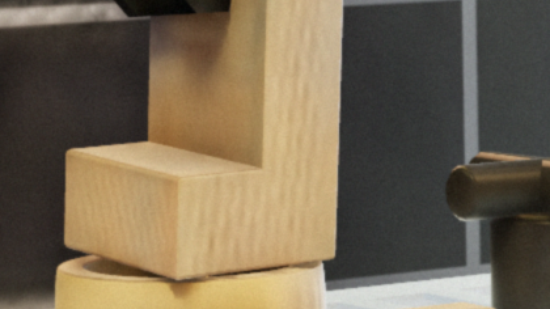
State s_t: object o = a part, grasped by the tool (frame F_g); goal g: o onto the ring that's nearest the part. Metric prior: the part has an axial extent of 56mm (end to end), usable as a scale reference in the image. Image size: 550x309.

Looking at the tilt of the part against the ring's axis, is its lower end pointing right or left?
Left
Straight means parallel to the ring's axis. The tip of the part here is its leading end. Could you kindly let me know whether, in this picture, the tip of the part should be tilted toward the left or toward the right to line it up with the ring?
The tip should be tilted toward the right.
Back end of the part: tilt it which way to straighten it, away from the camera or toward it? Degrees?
Away from the camera, 4°
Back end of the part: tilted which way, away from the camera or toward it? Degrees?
Toward the camera, 4°
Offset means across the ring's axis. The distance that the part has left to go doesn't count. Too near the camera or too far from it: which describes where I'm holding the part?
Too near the camera.
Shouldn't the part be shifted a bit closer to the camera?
No
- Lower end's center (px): [199, 253]
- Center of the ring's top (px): [189, 265]
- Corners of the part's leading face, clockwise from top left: [62, 247], [220, 228], [336, 259], [176, 281]
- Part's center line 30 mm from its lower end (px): [203, 52]
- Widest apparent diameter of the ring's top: 268 px
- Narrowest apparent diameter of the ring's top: 35 px
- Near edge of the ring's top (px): [189, 283]
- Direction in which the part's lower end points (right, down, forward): [-0.02, 0.99, 0.17]
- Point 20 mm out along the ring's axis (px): [186, 132]
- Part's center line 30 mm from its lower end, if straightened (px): [193, 51]
